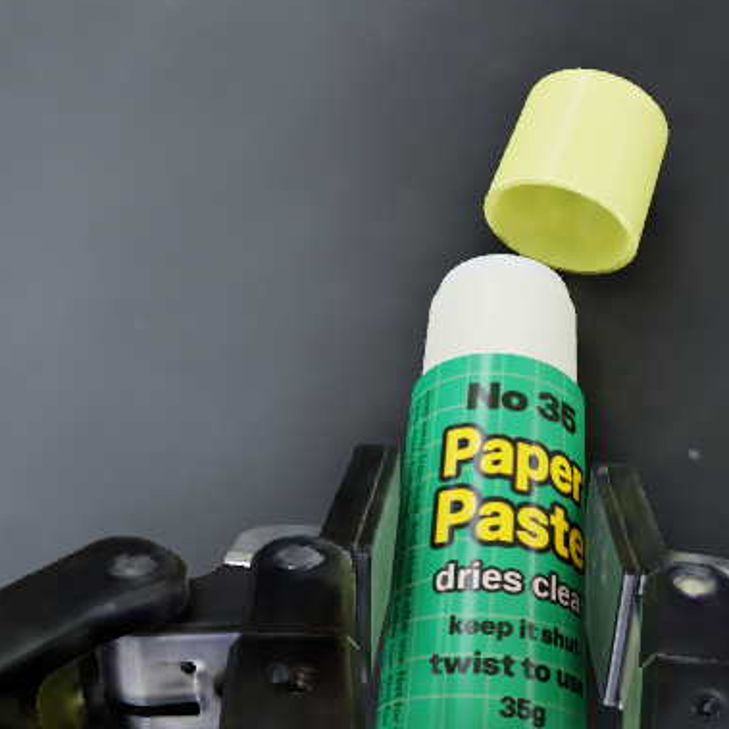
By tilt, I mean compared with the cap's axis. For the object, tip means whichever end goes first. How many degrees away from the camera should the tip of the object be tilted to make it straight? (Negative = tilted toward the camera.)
-15°
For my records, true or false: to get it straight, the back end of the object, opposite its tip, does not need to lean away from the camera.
False
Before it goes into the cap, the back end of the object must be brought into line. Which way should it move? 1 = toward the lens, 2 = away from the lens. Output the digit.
2
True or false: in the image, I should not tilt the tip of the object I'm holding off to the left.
True
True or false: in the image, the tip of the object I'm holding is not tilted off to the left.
False
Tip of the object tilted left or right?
Left
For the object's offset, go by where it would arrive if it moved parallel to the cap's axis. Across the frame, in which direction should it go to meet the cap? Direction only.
right
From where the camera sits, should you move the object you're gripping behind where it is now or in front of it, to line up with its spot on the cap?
In front
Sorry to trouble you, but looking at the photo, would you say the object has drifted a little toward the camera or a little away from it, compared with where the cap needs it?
away
